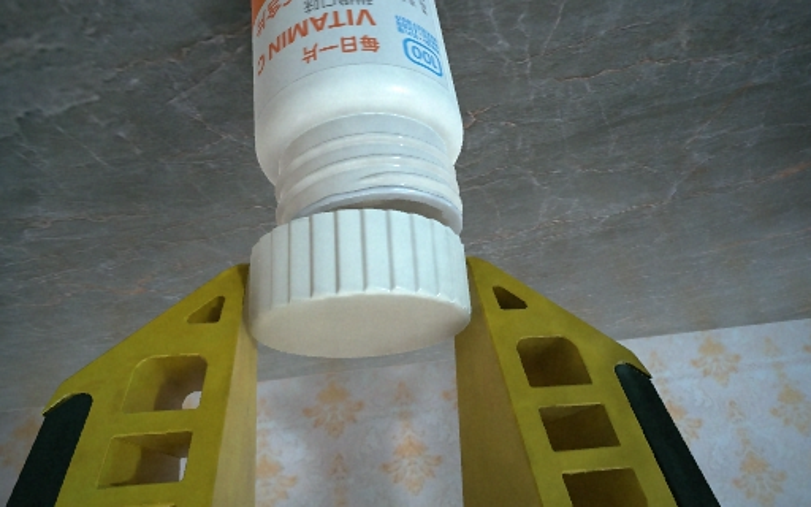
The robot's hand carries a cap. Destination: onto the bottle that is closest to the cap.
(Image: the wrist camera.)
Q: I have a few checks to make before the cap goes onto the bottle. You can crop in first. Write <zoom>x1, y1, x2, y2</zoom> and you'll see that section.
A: <zoom>210, 110, 540, 440</zoom>
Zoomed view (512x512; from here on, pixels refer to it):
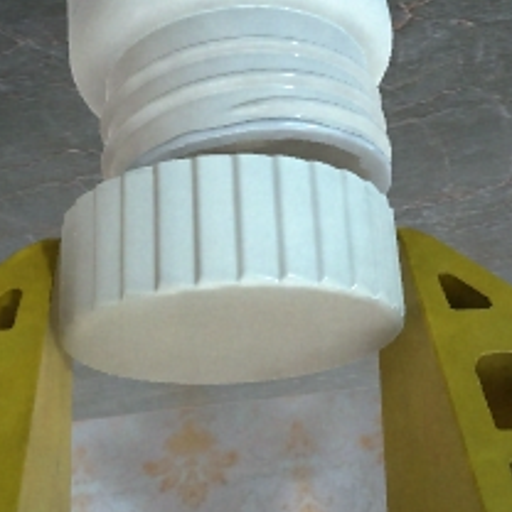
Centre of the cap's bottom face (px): (230, 232)
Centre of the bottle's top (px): (252, 202)
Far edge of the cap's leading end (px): (239, 288)
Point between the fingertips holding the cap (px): (230, 245)
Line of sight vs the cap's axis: 66 deg
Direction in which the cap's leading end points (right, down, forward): [-0.08, -0.91, 0.41]
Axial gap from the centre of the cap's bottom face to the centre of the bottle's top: 2.5 mm
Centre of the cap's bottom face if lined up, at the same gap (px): (254, 220)
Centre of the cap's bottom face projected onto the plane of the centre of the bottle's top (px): (228, 215)

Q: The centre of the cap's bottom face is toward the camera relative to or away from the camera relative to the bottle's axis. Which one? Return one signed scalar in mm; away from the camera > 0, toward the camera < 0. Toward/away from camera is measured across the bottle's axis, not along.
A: +2.9

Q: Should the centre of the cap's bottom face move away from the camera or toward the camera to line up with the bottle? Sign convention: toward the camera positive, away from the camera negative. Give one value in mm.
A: +2.9
